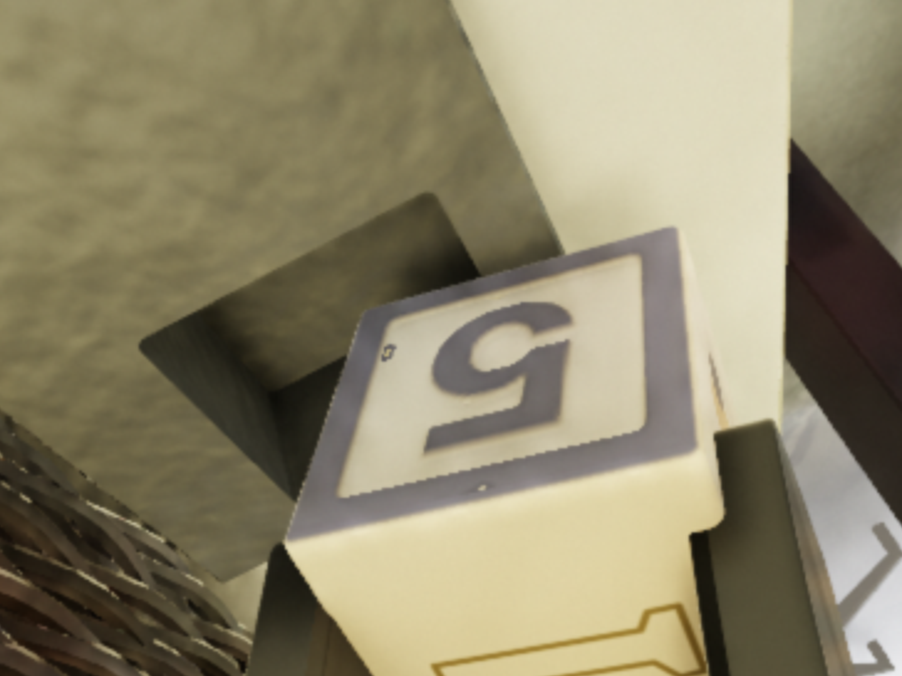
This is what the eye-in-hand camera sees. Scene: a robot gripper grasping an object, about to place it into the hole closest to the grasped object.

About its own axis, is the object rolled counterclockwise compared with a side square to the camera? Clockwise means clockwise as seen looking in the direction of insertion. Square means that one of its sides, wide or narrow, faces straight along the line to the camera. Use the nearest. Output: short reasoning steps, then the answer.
Across its leading end, its midline runs from (421,431) to (722,359)
Square to the camera, that would run from (410,388) to (725,404)
So it's rolled about 20° counterclockwise
So: yes

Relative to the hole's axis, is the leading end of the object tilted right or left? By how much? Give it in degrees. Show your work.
Leading end at (566,396)
30 mm back along its center line: (554,643)
If it were straight, that would be at (701,669)
The difference has a component of 129.1 px left
At about 13.27 px/mm, that's 129.1 / 13.27 = 9.7 mm
Its tail end leans asin(9.7 / 30) = 19° that way, so its leading end points right
So: right, 19°

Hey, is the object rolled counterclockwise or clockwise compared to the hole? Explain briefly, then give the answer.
Across its leading end, its midline runs from (421,431) to (722,359)
Matched to the hole, that would run from (424,435) to (720,354)
So it's rolled about 2° clockwise
So: clockwise

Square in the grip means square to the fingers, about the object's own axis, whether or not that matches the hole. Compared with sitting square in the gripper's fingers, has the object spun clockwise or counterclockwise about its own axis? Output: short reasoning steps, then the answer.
Across its leading end, its midline runs from (421,431) to (722,359)
Square in the fingers, that would run from (424,435) to (720,354)
So it's rolled about 2° clockwise
So: clockwise

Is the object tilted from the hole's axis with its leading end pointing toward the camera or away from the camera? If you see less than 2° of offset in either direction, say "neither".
away

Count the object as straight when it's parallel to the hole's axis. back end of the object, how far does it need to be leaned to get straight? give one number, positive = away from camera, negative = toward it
+16°
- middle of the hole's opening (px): (356,364)
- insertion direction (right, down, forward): [-0.31, -0.68, 0.66]
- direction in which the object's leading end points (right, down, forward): [0.07, -0.58, 0.81]

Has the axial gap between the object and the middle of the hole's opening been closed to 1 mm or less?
no
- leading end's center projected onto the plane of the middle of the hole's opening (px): (522,307)
